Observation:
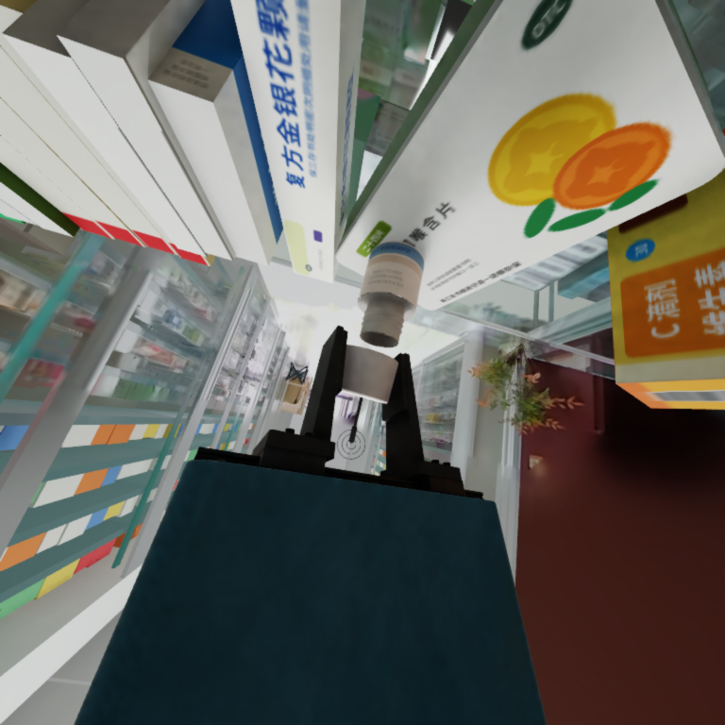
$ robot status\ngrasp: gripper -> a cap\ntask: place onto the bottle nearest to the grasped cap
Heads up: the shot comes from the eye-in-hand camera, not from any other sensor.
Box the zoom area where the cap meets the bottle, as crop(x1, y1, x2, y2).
crop(310, 300, 430, 420)
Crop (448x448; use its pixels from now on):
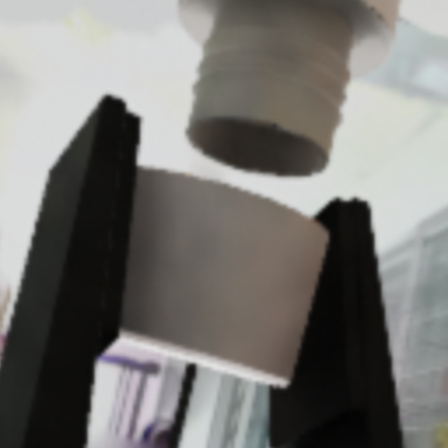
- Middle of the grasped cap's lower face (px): (216, 206)
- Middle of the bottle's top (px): (256, 149)
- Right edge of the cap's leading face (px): (328, 238)
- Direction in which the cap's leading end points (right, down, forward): [0.28, -0.95, 0.15]
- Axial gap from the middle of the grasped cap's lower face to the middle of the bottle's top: 12.0 mm
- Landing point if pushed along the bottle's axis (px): (231, 142)

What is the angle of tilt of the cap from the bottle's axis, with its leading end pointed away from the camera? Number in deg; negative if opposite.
-7

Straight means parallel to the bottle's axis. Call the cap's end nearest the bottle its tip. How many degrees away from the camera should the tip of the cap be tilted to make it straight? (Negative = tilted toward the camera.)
7°

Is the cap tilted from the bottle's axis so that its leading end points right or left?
Right

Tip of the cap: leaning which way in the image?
Right
